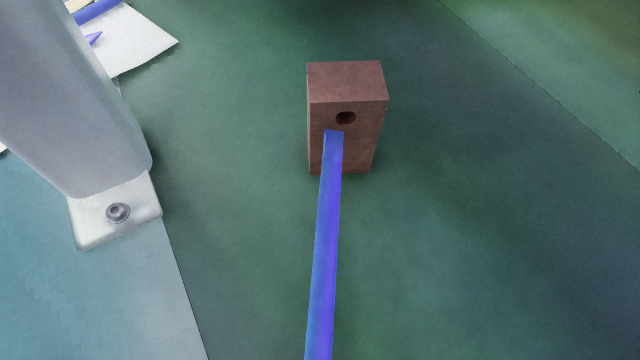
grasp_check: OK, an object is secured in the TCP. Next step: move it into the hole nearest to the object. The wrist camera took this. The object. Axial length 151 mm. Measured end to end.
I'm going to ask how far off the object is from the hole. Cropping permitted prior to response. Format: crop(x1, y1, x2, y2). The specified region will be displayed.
crop(280, 100, 380, 200)
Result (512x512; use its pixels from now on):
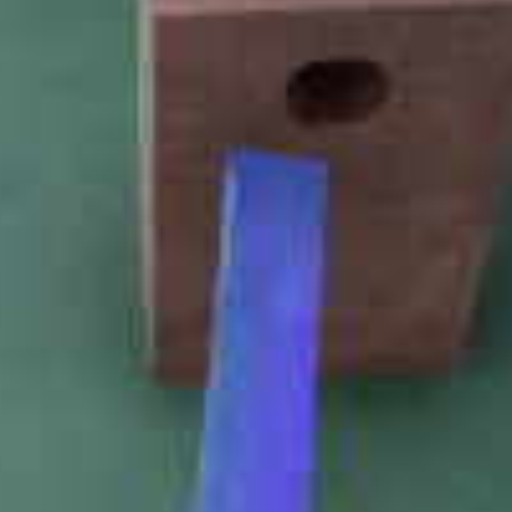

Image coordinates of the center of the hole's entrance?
[336, 92]

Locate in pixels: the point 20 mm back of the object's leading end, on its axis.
[263, 352]

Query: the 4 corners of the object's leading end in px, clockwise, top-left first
[230, 144], [326, 160], [323, 169], [228, 154]

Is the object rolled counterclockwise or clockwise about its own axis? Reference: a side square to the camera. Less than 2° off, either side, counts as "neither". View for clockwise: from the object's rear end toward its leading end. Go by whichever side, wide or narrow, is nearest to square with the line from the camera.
Clockwise

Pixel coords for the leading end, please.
[277, 157]

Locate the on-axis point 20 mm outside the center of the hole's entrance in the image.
[363, 279]

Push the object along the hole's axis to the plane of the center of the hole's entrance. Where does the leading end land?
[269, 94]

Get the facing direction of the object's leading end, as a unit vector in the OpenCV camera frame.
[0.08, -0.85, 0.52]

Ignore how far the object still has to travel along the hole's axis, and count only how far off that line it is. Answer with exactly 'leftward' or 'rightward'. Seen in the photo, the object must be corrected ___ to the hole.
rightward

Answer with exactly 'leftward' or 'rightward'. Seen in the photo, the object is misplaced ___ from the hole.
leftward

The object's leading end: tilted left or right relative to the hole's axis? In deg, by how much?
Right, 8°

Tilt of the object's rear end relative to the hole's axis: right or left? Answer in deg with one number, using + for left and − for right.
8

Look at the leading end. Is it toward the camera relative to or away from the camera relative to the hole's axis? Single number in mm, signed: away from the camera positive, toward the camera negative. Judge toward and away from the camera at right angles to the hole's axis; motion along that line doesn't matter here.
-1

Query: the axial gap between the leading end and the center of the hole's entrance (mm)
7 mm

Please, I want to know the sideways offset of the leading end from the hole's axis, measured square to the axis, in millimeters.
6 mm
